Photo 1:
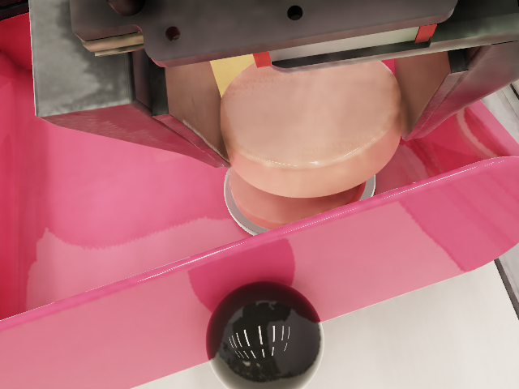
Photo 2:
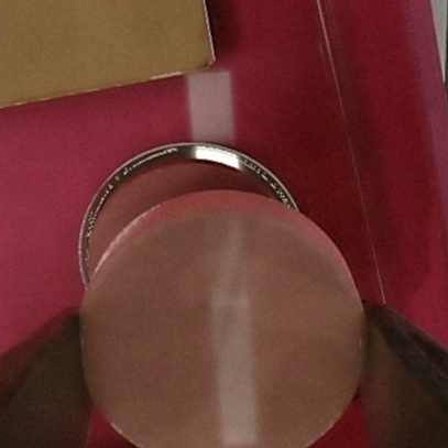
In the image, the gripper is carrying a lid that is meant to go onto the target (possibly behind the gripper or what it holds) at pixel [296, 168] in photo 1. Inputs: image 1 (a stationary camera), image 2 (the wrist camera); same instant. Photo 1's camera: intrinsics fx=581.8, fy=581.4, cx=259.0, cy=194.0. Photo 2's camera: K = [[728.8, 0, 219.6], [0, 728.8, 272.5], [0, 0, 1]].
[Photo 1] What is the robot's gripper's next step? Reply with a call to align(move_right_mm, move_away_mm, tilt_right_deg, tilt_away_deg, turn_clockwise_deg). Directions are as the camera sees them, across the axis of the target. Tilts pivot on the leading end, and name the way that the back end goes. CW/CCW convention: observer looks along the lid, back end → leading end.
align(-6.9, 5.0, 0, 0, 0)

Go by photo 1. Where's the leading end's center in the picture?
(311, 130)

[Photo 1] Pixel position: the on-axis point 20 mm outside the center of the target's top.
(288, 126)

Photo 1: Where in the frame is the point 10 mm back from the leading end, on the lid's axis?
(307, 106)

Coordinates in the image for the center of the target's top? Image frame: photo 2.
(192, 266)

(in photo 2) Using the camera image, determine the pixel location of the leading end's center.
(222, 322)

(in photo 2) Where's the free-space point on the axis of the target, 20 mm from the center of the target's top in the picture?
(187, 298)

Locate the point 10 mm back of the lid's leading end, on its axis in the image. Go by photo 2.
(221, 343)

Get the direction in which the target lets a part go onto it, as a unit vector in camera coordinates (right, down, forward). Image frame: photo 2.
[0.01, -0.34, 0.94]

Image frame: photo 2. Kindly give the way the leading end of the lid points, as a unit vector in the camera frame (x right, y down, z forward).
[0.02, -0.34, 0.94]

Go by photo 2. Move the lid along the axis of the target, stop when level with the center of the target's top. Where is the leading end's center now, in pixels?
(222, 285)

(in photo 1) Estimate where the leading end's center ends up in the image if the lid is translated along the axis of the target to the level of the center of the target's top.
(317, 175)
